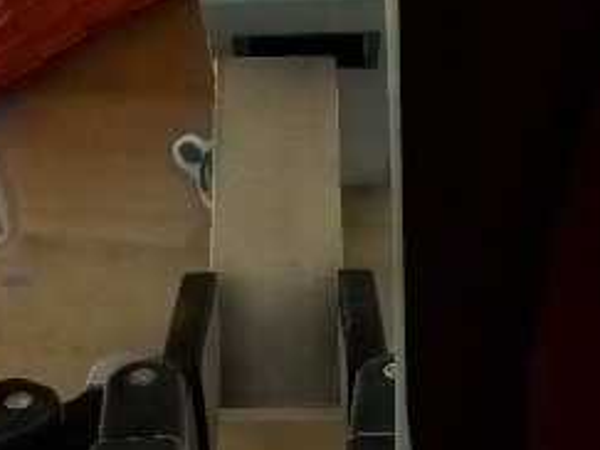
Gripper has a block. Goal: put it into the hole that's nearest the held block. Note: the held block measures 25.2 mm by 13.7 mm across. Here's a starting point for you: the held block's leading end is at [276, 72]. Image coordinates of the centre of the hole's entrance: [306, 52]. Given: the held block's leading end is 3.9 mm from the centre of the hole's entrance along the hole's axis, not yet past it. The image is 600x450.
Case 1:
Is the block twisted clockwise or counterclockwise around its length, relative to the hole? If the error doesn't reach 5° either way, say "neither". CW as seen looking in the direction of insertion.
neither
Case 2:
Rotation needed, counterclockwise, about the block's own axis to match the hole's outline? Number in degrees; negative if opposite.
2
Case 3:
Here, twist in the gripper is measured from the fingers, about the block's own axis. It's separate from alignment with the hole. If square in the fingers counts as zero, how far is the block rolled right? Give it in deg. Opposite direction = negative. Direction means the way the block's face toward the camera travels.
1
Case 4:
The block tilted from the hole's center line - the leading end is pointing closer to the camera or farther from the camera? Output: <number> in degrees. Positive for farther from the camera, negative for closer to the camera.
4
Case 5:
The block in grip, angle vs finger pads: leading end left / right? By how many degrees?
0°
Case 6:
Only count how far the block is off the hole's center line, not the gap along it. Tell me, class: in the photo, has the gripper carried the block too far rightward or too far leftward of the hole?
It has carried it too far leftward.
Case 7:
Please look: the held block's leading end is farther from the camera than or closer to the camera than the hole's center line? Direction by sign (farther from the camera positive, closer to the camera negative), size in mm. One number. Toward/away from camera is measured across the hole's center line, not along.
1.5
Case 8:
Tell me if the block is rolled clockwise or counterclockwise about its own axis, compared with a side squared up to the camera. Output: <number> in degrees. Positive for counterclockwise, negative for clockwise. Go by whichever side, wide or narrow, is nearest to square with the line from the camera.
1
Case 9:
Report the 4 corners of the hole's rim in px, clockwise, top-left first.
[244, 38], [368, 34], [365, 66], [248, 70]
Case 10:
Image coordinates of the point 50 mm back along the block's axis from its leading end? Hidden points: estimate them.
[277, 292]
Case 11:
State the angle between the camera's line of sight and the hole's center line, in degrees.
61°
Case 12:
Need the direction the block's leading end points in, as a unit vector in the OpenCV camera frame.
[-0.01, -0.95, 0.30]
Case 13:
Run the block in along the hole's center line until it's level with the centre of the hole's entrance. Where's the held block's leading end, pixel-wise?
[275, 56]
